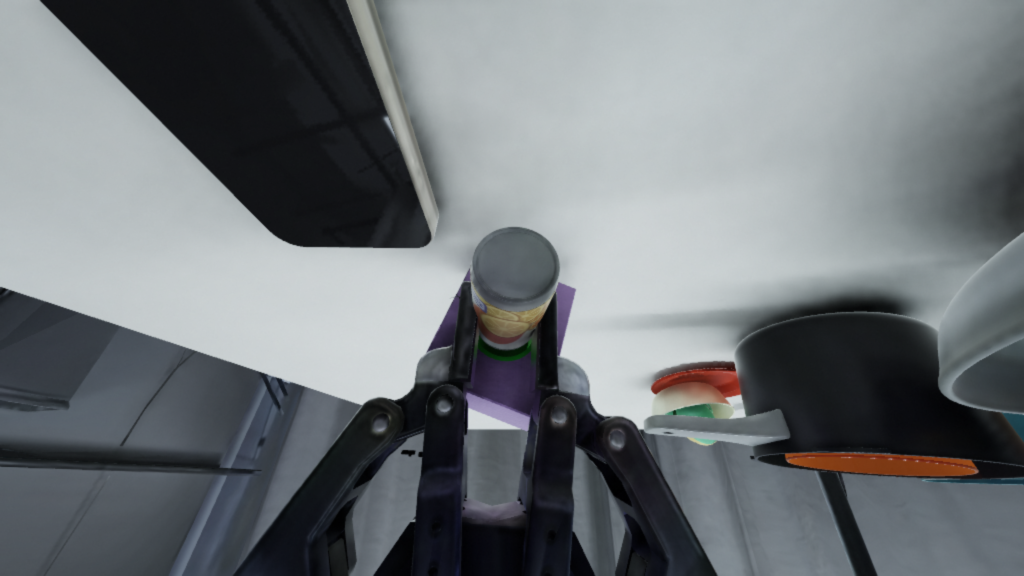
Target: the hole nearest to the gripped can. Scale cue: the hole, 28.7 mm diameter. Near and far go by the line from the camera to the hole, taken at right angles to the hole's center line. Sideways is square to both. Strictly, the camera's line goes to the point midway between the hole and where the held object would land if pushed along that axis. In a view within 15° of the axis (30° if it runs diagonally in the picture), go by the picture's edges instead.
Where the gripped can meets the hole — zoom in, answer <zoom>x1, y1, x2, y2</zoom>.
<zoom>420, 180, 620, 380</zoom>
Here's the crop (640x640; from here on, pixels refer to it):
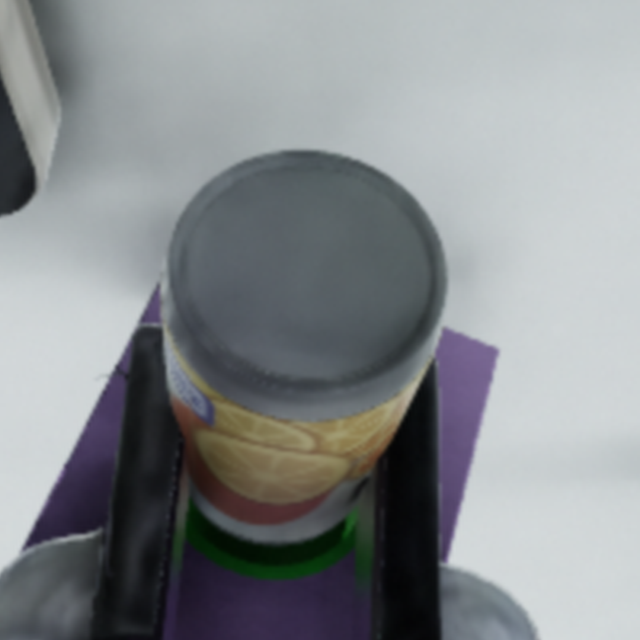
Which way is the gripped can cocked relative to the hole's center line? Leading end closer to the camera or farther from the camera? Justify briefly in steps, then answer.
If it were straight, the gripped can would be seen about 28° from end-on
It's seen about 20° from end-on
Its rear end leans 28 - 20 = 8° closer to the camera, so its leading end points farther from the camera
So: Farther
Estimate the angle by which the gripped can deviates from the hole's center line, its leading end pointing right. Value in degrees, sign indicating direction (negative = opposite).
5
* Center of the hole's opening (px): (270, 469)
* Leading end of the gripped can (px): (274, 450)
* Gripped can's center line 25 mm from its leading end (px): (288, 376)
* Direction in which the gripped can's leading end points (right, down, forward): [-0.08, 0.44, 0.90]
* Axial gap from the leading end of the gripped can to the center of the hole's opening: 6.4 mm
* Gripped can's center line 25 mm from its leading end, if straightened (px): (317, 359)
